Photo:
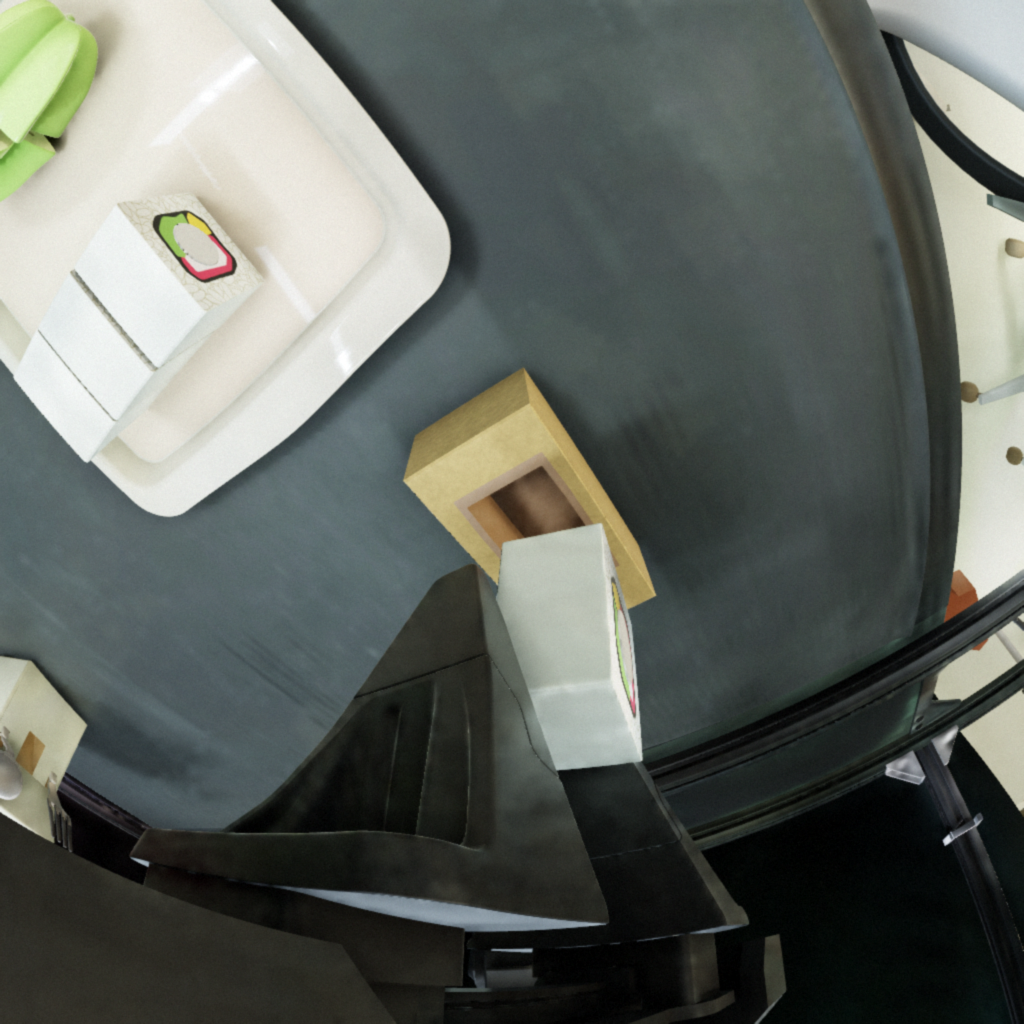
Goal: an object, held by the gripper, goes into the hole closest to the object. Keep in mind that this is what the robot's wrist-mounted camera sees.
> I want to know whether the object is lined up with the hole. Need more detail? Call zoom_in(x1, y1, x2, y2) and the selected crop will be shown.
zoom_in(350, 300, 890, 840)
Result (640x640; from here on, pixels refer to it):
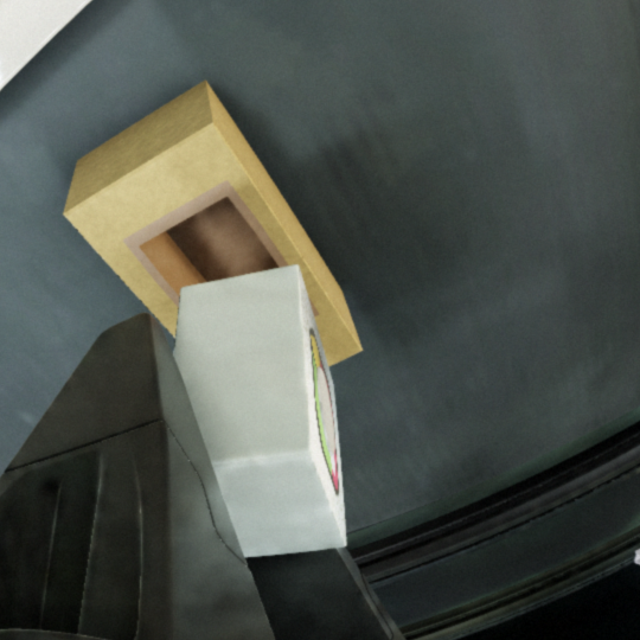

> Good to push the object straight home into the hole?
Not yet. Tilt the object's back end 7° to the right and 6° toward the viewer, pivoting on its leading end. Twist it 14° anticlockwise, as seen from its back end. Shift the object 6 mm to the left and 10 mm away from the viewer. Then push it straight in.

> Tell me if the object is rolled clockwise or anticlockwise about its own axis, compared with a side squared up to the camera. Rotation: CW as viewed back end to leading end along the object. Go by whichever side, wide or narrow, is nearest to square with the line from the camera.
Anticlockwise

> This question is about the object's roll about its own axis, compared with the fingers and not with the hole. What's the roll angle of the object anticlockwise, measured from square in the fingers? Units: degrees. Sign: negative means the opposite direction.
-15
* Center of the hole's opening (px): (227, 279)
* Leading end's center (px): (264, 339)
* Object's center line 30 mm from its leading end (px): (266, 477)
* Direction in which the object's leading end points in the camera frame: [0.06, -0.67, 0.74]
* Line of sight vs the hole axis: 38°

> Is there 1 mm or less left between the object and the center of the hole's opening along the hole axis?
No
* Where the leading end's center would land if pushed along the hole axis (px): (246, 242)
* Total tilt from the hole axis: 9°
